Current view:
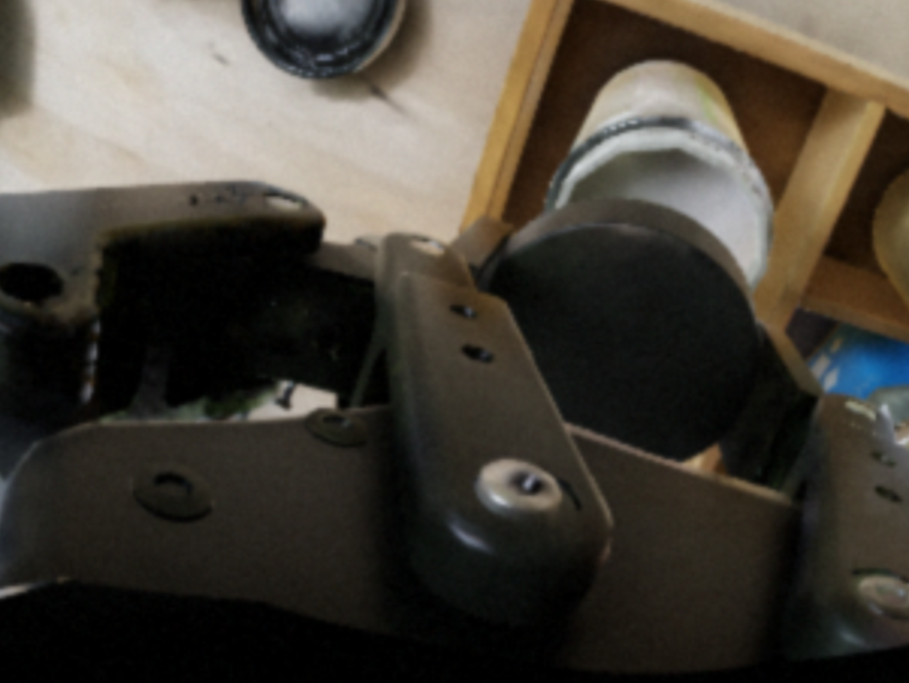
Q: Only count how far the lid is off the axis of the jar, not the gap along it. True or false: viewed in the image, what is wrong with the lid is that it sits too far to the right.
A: False
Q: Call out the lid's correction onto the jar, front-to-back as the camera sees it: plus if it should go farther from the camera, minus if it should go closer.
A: -9 mm
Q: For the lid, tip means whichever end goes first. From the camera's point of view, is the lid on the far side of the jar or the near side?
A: The far side
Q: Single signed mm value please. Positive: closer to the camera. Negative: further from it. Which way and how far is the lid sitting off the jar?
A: -9
